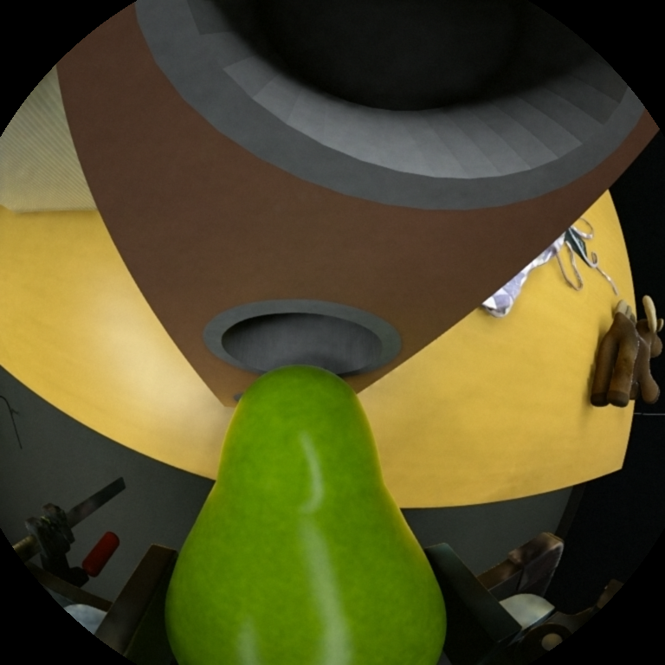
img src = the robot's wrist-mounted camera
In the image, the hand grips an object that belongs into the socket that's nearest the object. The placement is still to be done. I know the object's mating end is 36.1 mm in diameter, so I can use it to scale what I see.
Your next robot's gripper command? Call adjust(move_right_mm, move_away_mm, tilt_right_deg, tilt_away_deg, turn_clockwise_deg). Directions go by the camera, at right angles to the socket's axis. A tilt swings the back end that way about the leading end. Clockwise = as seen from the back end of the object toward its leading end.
adjust(0.0, -4.7, -1, -3, 0)
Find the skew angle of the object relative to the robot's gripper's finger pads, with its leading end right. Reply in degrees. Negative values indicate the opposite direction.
-1
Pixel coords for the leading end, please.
(301, 369)
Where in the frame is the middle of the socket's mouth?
(301, 353)
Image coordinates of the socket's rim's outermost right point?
(380, 356)
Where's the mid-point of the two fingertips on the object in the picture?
(300, 571)
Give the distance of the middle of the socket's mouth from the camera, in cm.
6.1 cm
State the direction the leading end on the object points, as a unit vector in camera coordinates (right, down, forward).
[-0.01, -0.92, 0.38]
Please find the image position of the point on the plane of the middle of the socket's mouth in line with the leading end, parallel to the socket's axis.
(301, 360)
